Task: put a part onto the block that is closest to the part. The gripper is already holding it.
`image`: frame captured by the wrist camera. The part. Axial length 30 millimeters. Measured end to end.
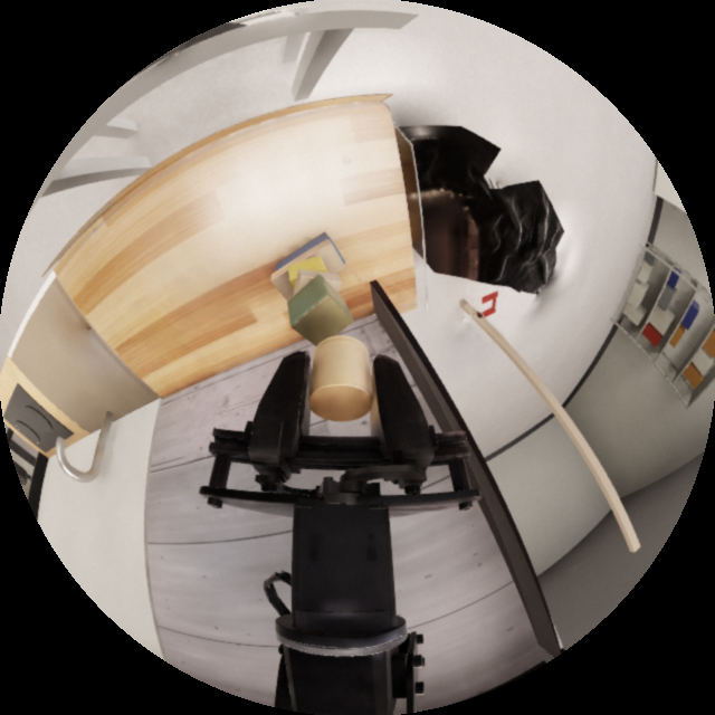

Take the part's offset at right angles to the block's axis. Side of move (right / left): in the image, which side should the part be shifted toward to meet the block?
Left
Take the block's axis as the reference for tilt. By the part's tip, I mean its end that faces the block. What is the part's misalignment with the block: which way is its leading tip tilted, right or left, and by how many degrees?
Right, 15.2 degrees
